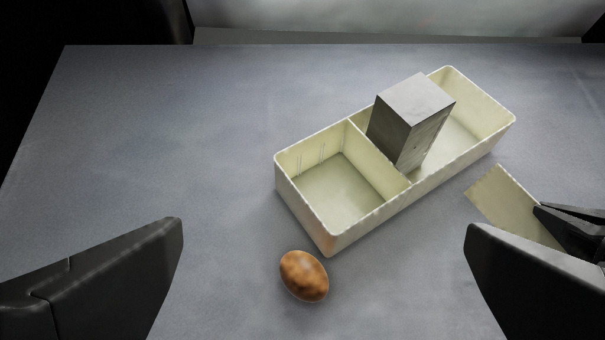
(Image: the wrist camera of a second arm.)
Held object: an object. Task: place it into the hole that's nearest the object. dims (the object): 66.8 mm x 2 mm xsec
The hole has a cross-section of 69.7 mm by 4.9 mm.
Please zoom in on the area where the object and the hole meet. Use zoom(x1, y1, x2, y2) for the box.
zoom(390, 80, 580, 270)
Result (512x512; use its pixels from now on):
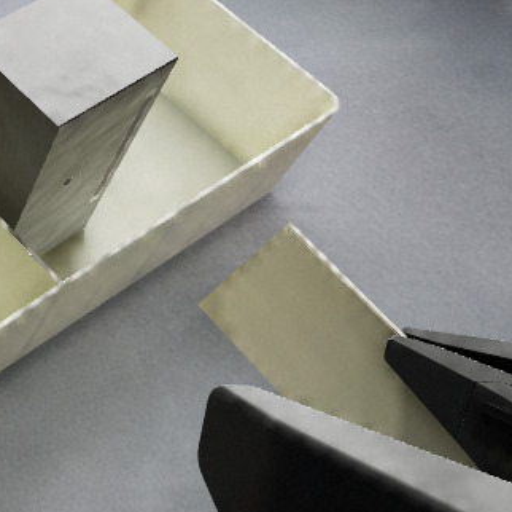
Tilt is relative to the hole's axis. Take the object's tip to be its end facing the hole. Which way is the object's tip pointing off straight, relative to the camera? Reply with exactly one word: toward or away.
toward
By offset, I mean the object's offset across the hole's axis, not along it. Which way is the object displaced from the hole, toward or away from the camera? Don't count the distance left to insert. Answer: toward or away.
away
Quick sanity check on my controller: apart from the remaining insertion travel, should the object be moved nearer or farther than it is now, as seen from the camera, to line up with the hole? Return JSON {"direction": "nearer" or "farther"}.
{"direction": "nearer"}
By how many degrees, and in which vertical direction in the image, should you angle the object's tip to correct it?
3° down
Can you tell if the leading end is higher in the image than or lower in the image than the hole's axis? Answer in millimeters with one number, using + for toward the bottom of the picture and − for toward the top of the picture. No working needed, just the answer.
2
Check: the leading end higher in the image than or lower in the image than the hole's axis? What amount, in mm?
2 mm lower
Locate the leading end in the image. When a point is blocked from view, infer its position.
[240, 265]
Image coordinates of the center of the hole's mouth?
[120, 149]
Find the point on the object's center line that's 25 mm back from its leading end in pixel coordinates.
[285, 312]
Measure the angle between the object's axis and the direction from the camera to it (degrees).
87
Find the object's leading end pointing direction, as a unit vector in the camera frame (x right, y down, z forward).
[-0.56, -0.75, 0.35]
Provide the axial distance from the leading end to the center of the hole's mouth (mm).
68
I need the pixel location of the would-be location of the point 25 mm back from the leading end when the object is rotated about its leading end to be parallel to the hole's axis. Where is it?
[288, 310]
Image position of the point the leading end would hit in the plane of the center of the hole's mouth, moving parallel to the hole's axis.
[121, 155]
